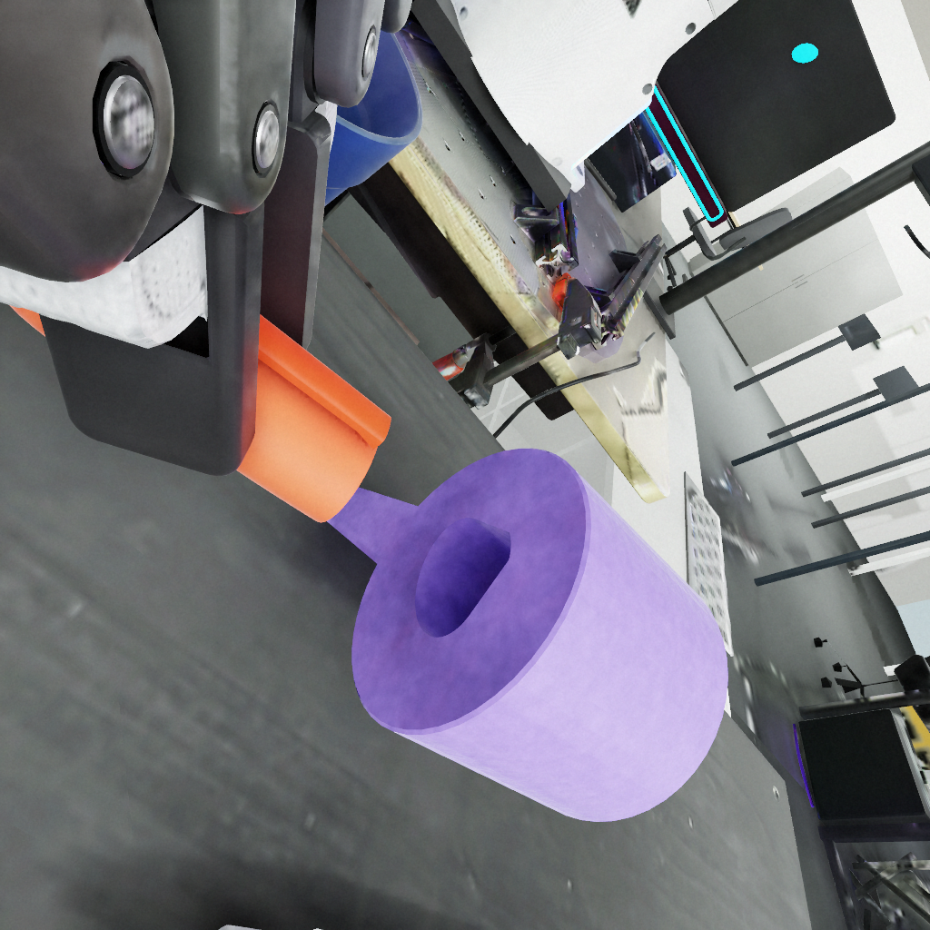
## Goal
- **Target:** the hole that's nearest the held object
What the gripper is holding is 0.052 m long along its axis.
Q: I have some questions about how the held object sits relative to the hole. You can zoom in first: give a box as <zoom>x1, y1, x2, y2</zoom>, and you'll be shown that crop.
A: <zoom>170, 270, 580, 680</zoom>
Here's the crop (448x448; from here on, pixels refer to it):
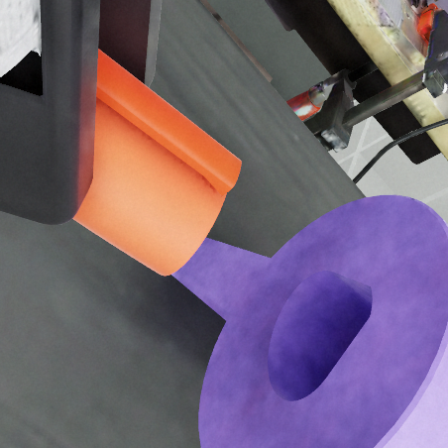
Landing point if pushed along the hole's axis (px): x=313, y=302
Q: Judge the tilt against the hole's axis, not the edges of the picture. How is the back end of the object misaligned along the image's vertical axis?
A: Tilted down
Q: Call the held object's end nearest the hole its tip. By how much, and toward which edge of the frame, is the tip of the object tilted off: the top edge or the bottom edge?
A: 2.0° toward the top edge
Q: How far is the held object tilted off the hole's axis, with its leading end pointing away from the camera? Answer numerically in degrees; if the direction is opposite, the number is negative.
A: -2.4
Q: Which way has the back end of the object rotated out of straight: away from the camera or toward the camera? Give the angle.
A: Away from the camera, 2.4°
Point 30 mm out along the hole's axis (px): x=171, y=226
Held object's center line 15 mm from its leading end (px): x=114, y=155
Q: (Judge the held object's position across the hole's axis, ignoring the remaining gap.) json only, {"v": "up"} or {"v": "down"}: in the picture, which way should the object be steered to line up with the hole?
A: {"v": "down"}
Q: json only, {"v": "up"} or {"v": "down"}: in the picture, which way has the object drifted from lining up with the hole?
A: {"v": "up"}
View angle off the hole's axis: 55.4°
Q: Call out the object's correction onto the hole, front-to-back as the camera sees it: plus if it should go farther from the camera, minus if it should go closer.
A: -4 mm
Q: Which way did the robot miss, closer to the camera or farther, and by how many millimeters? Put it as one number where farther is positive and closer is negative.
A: +4 mm
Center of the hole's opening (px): x=311, y=328
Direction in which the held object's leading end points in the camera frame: [0.70, 0.56, 0.45]
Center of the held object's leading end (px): x=198, y=214
